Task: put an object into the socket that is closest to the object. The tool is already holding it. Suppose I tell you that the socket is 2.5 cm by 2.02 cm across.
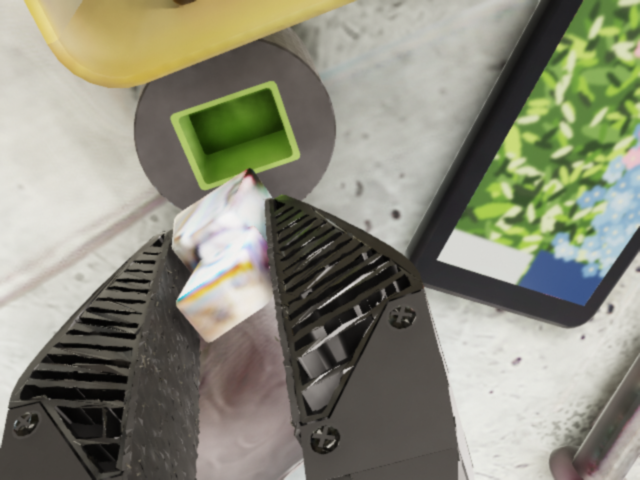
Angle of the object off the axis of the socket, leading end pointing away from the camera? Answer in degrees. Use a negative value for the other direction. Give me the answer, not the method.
7
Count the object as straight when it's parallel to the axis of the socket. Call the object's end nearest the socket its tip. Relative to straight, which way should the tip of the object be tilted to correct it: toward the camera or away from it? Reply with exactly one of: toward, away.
toward
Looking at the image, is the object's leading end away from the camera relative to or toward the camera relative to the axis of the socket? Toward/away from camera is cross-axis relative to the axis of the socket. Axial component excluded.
Away
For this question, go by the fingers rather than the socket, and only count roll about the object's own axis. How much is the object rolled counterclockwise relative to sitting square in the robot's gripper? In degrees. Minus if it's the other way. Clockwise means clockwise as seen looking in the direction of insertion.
14
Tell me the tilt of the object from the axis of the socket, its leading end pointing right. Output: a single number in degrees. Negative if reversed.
-1
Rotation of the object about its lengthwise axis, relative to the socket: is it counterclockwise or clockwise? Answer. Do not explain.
Counterclockwise
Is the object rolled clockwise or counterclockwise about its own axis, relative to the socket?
Counterclockwise
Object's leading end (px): (232, 219)
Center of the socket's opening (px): (237, 137)
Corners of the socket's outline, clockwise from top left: (177, 118), (270, 86), (294, 155), (205, 185)
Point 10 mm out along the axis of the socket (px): (238, 152)
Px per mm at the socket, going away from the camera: 3.6
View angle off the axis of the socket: 22 degrees
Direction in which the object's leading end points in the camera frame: [-0.16, -0.38, 0.91]
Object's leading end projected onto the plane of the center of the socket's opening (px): (229, 180)
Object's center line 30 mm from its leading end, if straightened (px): (238, 287)
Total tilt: 7 degrees
